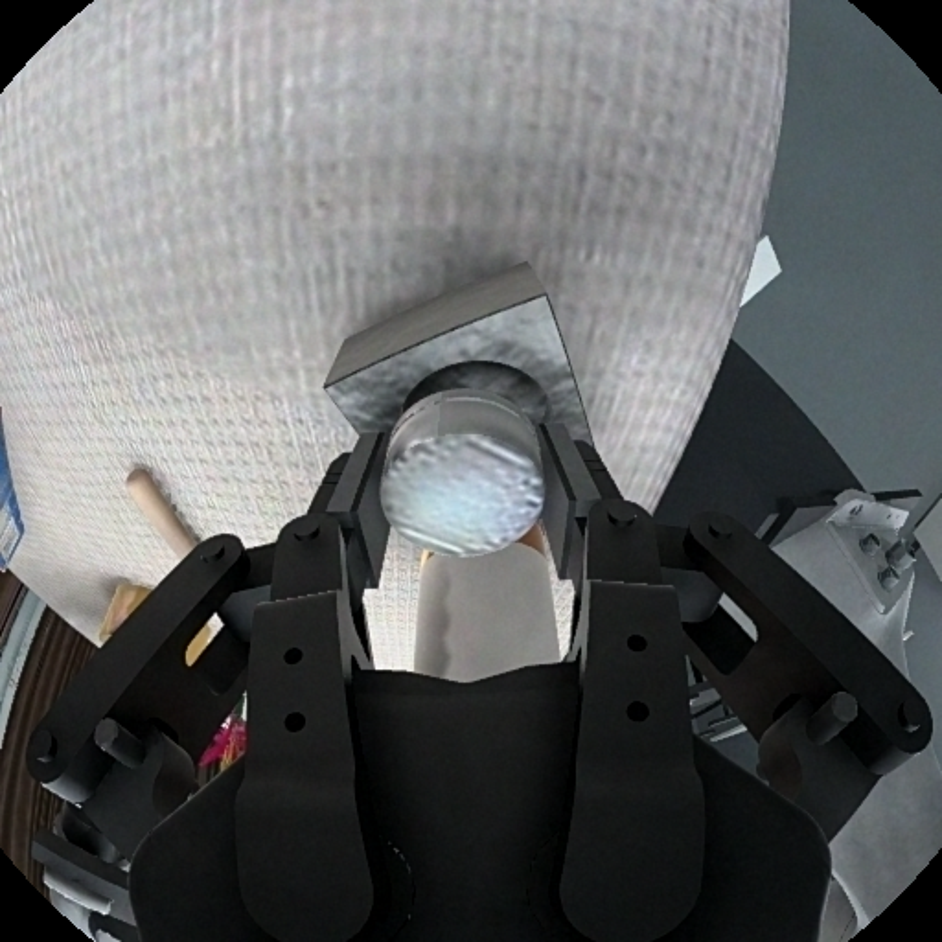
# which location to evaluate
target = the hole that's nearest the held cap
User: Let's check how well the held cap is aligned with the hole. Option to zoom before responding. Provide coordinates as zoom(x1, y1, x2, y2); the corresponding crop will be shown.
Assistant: zoom(270, 280, 620, 630)
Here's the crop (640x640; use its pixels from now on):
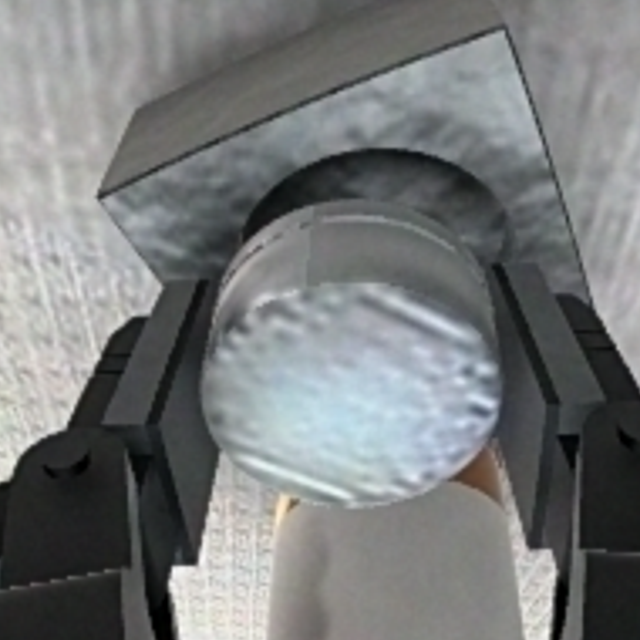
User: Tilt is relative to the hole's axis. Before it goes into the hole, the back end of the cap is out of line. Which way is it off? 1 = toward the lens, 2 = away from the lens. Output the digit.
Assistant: 1
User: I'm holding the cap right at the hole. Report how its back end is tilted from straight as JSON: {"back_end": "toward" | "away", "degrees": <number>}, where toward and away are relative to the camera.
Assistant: {"back_end": "toward", "degrees": 7}
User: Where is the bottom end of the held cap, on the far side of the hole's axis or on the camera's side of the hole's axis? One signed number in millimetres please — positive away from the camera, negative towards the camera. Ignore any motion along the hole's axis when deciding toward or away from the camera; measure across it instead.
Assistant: -0.4
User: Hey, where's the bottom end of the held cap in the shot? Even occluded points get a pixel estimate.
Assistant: (353, 323)
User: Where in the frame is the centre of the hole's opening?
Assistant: (377, 273)
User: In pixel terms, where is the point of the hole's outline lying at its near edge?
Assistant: (371, 147)
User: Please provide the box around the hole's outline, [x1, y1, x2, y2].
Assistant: [235, 148, 518, 373]
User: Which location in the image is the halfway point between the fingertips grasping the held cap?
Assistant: (354, 344)
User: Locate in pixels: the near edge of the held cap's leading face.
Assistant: (344, 198)
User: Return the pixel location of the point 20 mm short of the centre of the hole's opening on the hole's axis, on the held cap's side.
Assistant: (385, 361)
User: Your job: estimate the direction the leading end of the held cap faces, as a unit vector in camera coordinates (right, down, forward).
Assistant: [-0.03, -0.61, 0.79]
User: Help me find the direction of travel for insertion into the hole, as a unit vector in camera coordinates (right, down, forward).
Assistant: [-0.04, -0.69, 0.72]
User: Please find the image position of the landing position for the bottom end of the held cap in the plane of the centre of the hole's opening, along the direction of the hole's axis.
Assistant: (351, 272)
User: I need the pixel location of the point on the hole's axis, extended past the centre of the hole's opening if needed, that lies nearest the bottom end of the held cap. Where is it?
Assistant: (382, 324)
